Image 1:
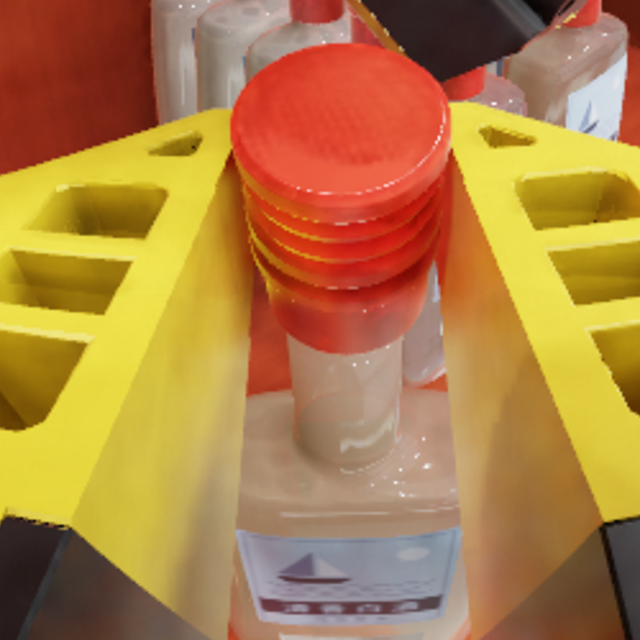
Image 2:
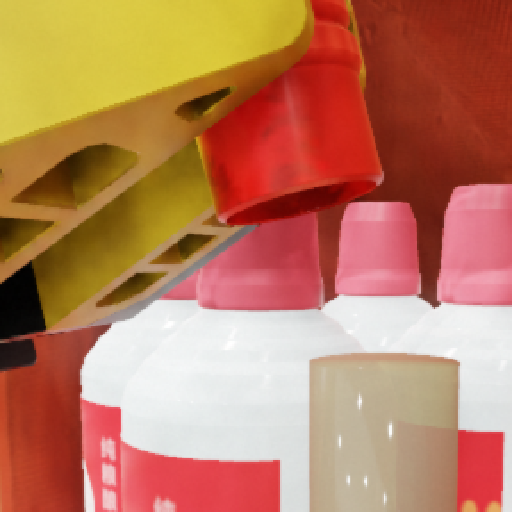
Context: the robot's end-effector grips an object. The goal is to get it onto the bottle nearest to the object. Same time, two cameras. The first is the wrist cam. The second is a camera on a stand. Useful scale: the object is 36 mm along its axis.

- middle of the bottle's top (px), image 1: [345, 324]
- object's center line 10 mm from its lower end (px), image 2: [281, 123]
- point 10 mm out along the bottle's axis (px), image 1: [343, 282]
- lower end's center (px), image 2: [301, 204]
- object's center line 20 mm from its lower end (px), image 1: [344, 206]
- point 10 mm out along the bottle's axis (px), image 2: [384, 279]
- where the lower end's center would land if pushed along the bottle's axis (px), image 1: [349, 373]
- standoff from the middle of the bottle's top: 19.0 mm
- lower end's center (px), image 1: [347, 289]
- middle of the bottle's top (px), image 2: [384, 361]
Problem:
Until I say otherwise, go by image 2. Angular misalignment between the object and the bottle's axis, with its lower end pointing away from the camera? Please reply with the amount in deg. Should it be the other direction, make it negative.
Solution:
-4
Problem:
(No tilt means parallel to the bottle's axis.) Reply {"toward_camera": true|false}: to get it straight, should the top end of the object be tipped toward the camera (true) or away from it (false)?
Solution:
{"toward_camera": true}
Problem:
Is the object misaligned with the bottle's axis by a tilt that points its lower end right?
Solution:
yes
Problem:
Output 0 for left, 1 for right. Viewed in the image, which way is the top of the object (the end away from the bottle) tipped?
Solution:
0
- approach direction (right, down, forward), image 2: [0.00, 0.99, 0.12]
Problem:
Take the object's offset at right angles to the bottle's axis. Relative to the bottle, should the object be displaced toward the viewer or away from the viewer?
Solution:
Toward the viewer
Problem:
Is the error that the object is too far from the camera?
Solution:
Yes
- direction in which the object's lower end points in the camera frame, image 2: [0.25, 0.97, 0.05]
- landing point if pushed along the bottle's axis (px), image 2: [302, 359]
